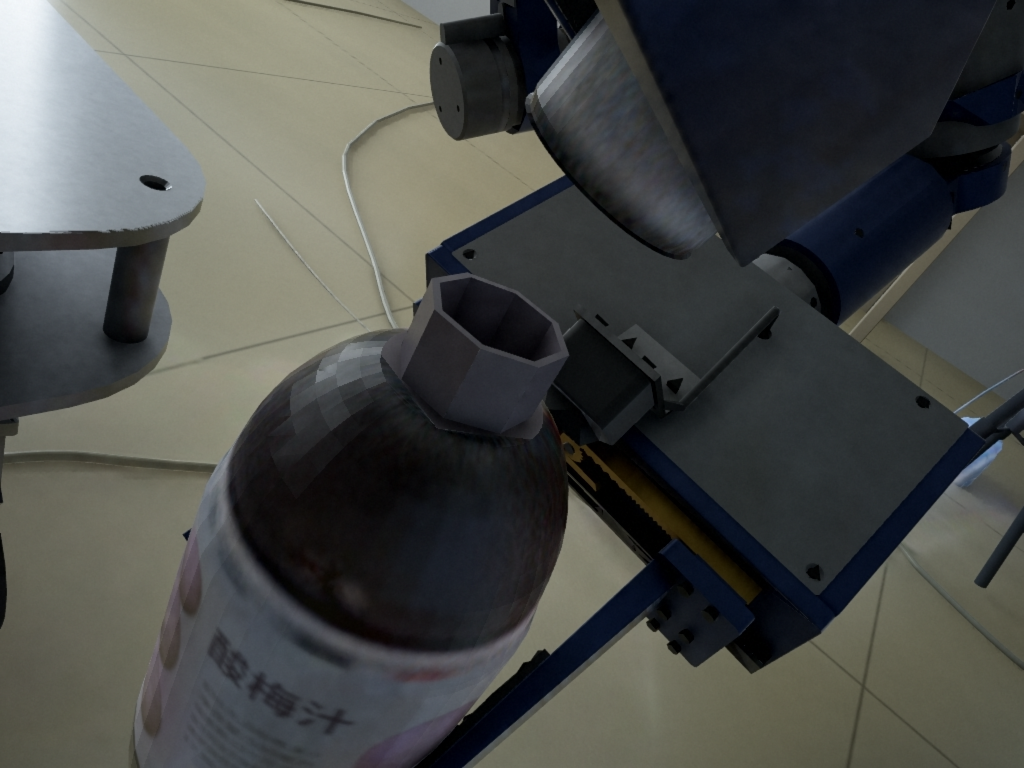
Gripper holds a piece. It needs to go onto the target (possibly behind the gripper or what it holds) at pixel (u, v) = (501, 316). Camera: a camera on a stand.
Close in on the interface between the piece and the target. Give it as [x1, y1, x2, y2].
[270, 0, 840, 570]
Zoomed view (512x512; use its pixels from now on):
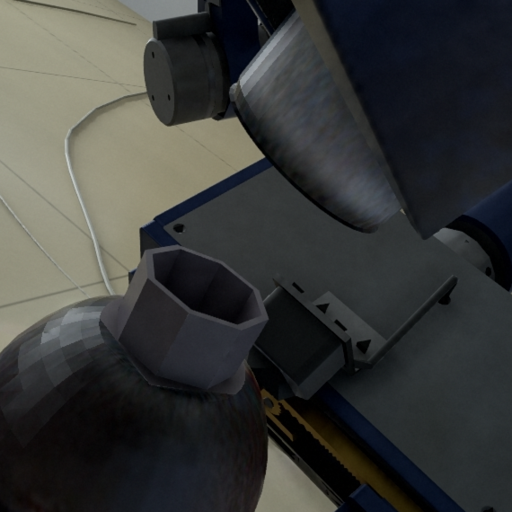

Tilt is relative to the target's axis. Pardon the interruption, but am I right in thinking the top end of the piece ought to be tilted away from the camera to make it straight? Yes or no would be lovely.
Yes

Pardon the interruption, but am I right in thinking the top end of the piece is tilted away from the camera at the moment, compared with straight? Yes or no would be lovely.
No

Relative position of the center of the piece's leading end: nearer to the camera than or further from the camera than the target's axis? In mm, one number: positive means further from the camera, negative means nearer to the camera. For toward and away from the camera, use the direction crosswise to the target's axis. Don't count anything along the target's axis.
-5

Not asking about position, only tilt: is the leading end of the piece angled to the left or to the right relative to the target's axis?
left

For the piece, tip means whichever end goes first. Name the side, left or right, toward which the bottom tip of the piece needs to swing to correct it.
right

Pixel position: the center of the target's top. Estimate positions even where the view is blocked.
(207, 283)

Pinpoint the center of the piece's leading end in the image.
(308, 156)

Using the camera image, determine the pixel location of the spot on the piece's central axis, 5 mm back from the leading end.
(330, 132)

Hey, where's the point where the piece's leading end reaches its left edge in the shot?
(232, 84)

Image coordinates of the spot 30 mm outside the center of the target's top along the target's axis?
(285, 140)

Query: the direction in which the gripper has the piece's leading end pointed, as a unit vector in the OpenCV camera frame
[-0.62, 0.58, 0.54]

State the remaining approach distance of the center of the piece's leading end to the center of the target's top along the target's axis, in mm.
31 mm

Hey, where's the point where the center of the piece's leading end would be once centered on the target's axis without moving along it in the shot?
(287, 136)

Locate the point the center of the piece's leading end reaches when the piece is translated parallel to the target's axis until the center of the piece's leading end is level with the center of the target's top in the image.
(222, 306)

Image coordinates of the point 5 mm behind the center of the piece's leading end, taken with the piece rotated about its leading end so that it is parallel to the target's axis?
(324, 127)
